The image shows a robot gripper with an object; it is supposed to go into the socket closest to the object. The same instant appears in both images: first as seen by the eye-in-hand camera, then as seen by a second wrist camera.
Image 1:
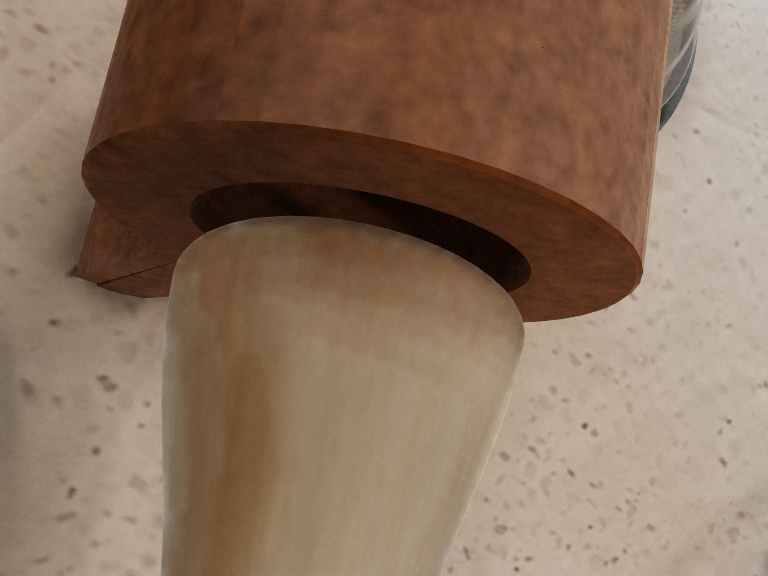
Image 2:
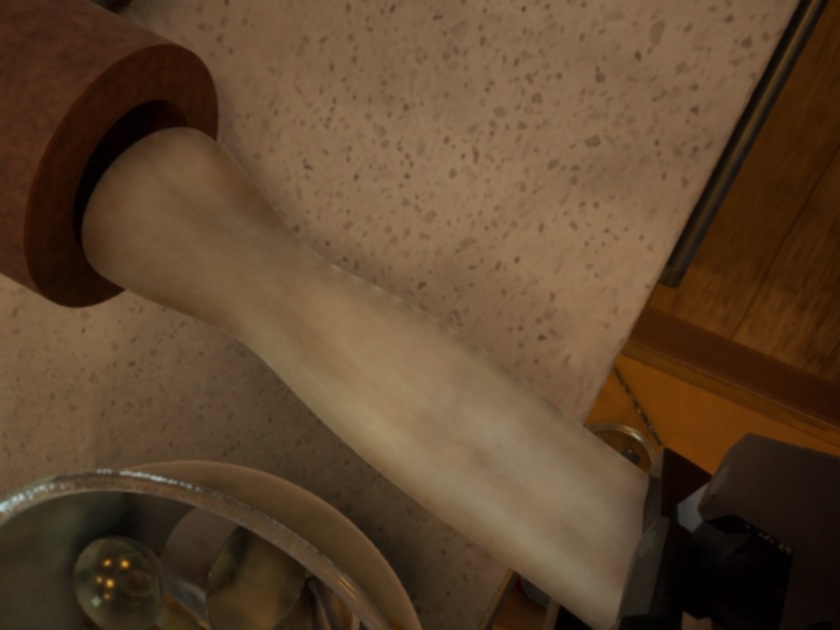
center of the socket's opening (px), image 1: (359, 250)
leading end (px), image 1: (351, 292)
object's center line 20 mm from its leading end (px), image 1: (322, 438)
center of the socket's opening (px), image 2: (136, 183)
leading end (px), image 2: (149, 201)
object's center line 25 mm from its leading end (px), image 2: (218, 251)
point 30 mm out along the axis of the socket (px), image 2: (232, 233)
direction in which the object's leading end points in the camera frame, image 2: [-0.79, -0.56, 0.25]
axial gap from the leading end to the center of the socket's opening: 7.1 mm
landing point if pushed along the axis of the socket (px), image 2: (127, 189)
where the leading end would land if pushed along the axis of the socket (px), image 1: (361, 242)
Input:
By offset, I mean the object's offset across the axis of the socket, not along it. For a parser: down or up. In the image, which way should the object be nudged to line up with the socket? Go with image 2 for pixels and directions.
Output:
up
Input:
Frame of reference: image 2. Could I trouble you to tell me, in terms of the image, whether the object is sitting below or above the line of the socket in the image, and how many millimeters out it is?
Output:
Below, 2.5 mm
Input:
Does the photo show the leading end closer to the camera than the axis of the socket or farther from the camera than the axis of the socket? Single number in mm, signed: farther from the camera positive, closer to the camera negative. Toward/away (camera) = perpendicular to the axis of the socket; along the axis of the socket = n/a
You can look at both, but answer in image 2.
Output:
-2.8
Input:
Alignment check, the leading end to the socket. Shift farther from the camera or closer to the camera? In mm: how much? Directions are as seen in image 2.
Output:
2.8 mm farther
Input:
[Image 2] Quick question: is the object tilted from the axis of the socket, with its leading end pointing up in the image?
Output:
yes
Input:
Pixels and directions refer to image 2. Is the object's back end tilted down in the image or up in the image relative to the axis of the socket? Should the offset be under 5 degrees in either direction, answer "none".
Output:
down
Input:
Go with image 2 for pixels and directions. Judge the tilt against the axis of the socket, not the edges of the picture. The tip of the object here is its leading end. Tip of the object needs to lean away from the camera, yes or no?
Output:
No
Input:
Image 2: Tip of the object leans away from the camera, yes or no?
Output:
Yes
